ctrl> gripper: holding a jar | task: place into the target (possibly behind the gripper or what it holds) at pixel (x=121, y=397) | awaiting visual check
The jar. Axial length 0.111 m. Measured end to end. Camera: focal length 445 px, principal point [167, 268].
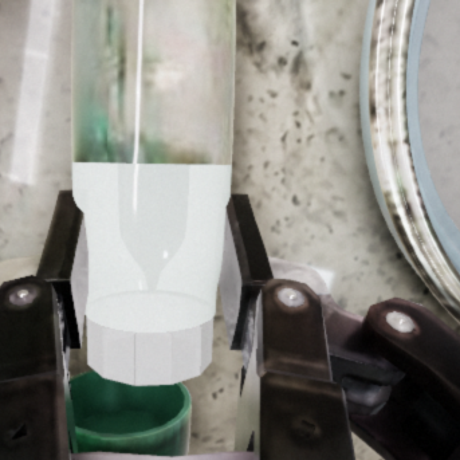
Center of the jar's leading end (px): [149, 355]
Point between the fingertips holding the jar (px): [153, 220]
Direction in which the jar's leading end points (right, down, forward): [-0.01, 0.97, 0.24]
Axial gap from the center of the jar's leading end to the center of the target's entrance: 12.4 mm
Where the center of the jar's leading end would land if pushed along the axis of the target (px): [149, 394]

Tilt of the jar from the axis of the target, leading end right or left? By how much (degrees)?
Right, 0.5°

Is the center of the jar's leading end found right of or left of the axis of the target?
Right

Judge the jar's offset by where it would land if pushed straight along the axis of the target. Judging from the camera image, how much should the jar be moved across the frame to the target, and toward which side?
8.3 mm toward the left

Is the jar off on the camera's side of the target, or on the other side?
the other side

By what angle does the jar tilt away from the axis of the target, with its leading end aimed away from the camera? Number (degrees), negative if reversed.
+0.7
